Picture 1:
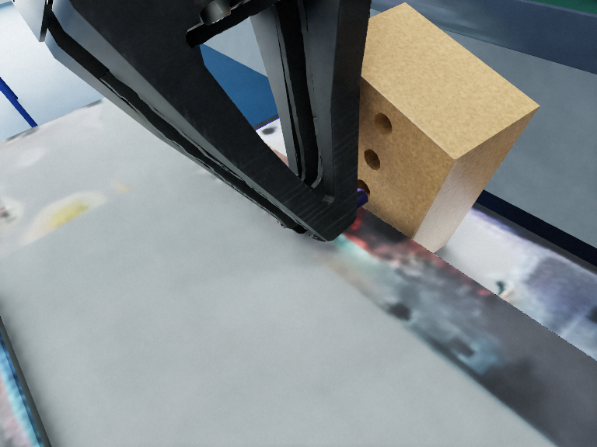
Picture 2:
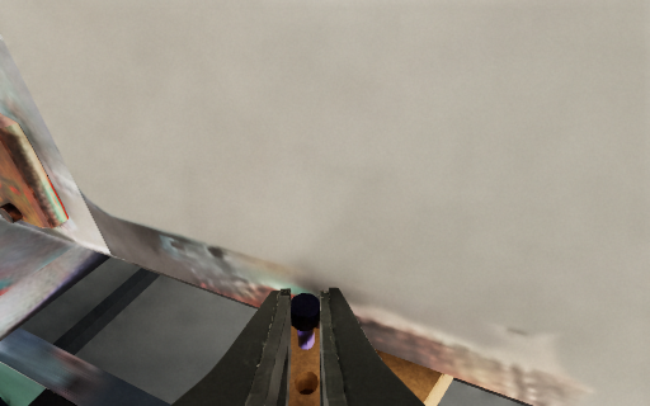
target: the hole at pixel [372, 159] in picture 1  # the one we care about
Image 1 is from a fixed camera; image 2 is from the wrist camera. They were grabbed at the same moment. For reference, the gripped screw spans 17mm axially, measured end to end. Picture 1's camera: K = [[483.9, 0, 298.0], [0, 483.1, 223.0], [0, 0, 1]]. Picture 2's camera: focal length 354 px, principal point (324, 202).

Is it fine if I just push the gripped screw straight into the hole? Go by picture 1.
No. Move the gripped screw 7.6 mm up in the image and 2.8 mm toward the camera. Then slide it straight in.
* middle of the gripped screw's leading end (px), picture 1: (363, 194)
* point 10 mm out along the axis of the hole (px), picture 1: (345, 174)
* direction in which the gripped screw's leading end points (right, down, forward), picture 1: [0.79, -0.50, 0.35]
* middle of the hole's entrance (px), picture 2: (306, 382)
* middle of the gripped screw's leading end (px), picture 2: (305, 343)
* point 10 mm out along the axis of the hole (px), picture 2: (305, 363)
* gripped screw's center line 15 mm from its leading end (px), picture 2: (304, 309)
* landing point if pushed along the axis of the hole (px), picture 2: (306, 356)
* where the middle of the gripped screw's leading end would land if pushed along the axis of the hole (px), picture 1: (380, 184)
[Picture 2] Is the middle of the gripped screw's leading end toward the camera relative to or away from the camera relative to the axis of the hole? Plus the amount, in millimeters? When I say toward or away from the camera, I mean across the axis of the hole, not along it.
away, 8.2 mm
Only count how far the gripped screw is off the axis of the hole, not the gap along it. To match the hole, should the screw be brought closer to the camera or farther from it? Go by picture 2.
Closer
